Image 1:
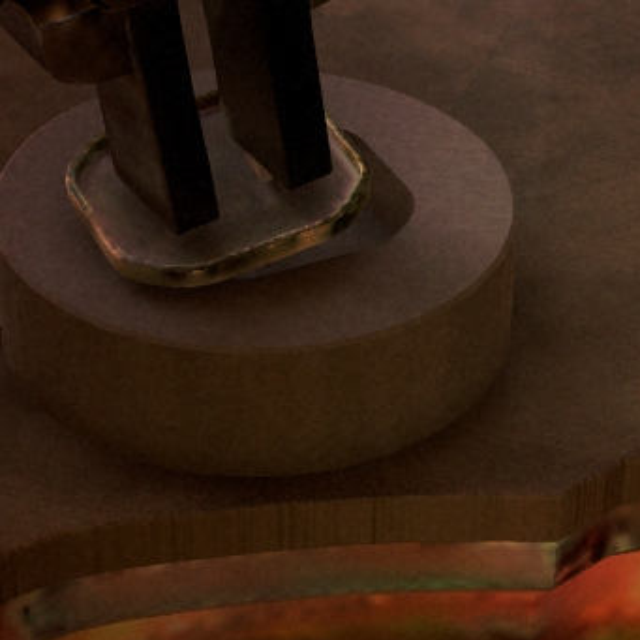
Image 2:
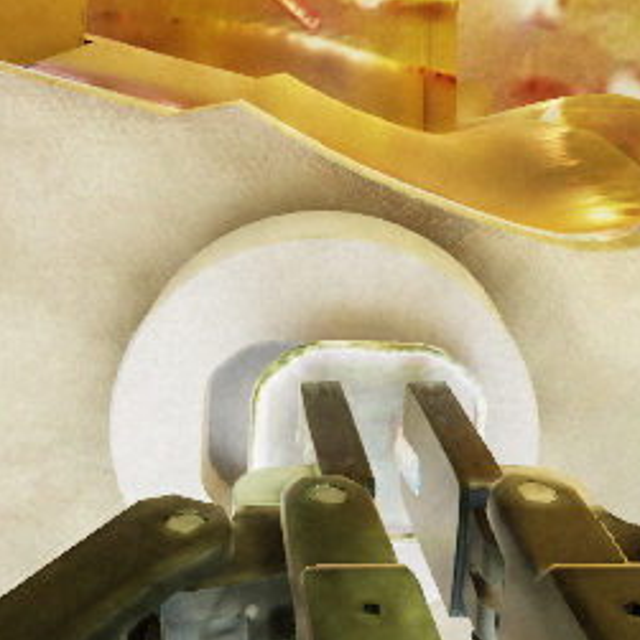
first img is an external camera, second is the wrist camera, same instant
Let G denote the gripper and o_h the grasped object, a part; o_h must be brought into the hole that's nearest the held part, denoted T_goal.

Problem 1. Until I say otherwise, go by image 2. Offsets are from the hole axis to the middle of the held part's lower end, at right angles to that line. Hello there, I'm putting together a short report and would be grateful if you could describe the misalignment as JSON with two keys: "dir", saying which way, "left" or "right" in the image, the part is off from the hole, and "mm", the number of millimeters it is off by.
{"dir": "right", "mm": 8}
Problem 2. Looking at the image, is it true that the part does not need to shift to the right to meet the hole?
Yes
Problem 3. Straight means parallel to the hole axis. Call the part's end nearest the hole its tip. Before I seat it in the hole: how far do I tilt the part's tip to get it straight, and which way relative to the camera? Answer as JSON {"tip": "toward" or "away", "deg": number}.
{"tip": "toward", "deg": 5}
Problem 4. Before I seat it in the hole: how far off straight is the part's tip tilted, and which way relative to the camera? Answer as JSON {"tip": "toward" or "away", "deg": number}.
{"tip": "away", "deg": 5}
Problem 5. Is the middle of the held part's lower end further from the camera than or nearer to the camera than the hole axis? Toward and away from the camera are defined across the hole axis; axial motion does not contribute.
nearer
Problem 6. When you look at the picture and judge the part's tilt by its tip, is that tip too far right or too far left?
The tip is too far left.
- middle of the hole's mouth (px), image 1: x=258, y=195
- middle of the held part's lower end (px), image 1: x=220, y=190
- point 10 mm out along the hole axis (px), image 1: x=257, y=138
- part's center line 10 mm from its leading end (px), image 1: x=213, y=137
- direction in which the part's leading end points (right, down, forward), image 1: [-0.02, 0.71, 0.70]
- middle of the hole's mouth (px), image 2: x=318, y=444
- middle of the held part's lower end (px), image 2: x=363, y=440
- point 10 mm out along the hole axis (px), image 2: x=317, y=467
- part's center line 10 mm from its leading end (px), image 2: x=373, y=459
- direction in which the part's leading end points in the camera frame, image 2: [-0.01, -0.22, 0.98]
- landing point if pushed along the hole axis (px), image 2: x=362, y=429
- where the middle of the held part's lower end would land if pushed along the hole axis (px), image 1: x=221, y=219
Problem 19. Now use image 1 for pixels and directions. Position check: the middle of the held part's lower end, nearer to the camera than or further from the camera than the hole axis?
nearer
